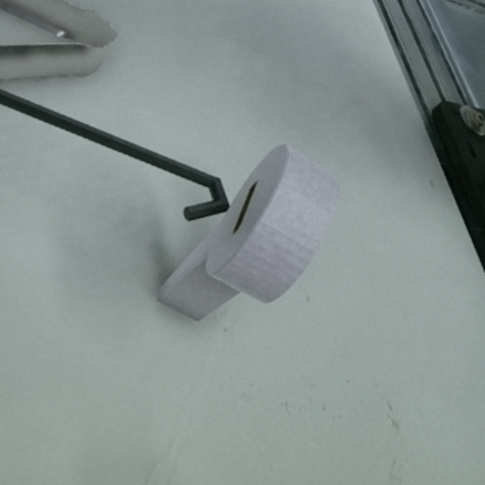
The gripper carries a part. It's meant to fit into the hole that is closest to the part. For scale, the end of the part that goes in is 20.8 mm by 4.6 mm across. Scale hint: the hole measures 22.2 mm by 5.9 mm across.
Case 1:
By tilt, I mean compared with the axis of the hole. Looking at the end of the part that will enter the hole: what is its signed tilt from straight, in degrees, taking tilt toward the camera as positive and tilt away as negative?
6°
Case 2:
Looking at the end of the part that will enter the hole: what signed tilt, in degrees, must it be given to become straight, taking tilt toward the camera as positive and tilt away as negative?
-6°
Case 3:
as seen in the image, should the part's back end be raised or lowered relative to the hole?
it should be raised.
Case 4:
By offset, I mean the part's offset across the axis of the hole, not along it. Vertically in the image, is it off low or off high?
Low
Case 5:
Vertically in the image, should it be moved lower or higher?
Higher
